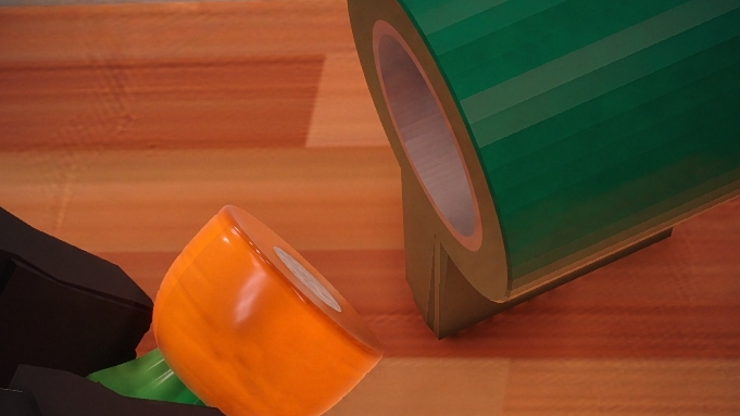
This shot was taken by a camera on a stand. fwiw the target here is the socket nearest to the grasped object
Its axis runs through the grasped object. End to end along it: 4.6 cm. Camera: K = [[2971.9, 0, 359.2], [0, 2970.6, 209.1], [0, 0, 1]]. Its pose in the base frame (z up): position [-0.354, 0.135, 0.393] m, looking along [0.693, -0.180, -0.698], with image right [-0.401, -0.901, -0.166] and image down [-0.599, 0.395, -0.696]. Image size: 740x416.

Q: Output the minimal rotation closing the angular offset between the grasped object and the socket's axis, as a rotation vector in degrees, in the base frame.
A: [27, 0, -5]
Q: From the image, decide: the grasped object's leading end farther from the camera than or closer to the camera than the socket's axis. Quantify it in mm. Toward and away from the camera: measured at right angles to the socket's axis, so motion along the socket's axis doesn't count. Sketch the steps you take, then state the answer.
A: Leading end at (305,277), socket at (424,134)
Gap along the axis ≈ 29.6 mm
Pushed straight in, it lands at (462,207)
Its miss has a component of 4.9 px closer to the camera
Scale that way ≈ 1.23 px/mm
Offset = 4.9 / 1.23 = 4.0 mm
So: 4.0 mm closer
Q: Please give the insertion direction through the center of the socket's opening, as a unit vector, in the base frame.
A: [0.00, -1.00, 0.00]
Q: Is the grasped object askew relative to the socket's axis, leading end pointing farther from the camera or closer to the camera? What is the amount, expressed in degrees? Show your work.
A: If it were straight, the grasped object would be seen about 81° from end-on
It's seen about 97° from end-on
Its tail end leans 97 - 81 = 16° farther from the camera, so its leading end points closer to the camera
So: 16° closer
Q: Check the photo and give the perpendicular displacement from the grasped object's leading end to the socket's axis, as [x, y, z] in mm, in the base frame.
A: [12.8, 0.0, 7.1]
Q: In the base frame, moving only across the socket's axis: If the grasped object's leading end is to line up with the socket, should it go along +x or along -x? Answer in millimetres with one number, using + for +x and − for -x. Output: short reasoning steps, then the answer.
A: Move down in the image ≈ -14.1 mm, along [-0.71, 0.00, -0.70]
Move farther from the camera ≈ 4.0 mm, along [0.70, 0.00, -0.71]
x: -14.1 × -0.71 + 4.0 × 0.7 = 12.8 mm
So: 12.8
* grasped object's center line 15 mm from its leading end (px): (244,340)
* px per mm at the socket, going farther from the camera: 1.2
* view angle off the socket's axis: 78°
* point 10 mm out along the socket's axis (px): (372,157)
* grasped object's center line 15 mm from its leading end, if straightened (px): (225,312)
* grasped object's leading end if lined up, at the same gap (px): (269,202)
